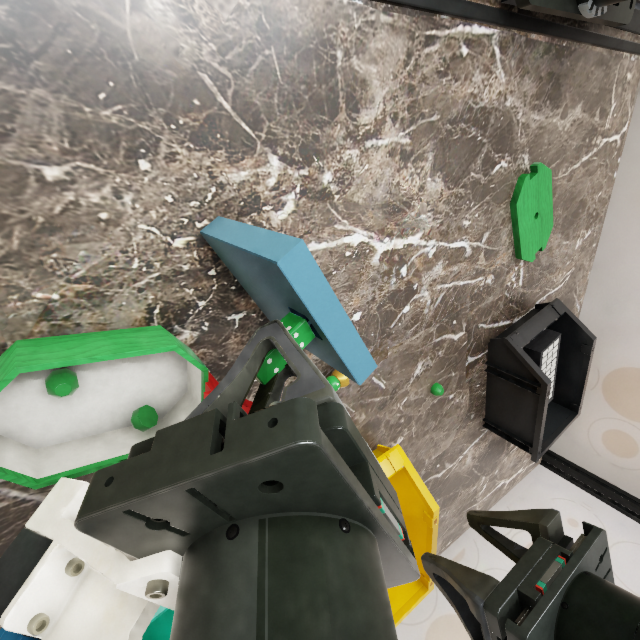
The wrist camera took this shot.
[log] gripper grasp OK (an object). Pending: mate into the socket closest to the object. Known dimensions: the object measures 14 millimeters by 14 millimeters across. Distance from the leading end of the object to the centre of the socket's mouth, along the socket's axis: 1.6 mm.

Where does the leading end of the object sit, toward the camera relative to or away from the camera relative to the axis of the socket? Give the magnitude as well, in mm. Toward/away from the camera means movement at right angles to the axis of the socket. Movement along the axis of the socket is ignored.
Can't tell exactly from this view: probably between 10.0 mm toward and 1.0 mm away. A closer look or another angle would help.
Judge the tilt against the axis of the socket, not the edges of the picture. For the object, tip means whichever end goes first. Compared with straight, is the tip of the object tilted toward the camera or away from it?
The tip is tilted 5.7° away from the camera.
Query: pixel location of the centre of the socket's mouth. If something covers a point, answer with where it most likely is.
[304, 323]
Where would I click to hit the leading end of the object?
[303, 323]
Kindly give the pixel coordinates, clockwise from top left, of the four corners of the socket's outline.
[286, 305], [306, 316], [323, 341], [303, 329]
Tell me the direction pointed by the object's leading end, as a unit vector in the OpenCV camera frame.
[0.67, -0.66, 0.34]
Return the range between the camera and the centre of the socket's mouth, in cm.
19.6 cm
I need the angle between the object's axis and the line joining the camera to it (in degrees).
72.4°
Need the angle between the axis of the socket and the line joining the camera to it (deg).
77.8°
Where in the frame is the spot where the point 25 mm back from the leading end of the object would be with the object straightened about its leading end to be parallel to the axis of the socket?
[267, 358]
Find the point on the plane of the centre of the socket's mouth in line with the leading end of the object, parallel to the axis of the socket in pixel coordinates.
[305, 321]
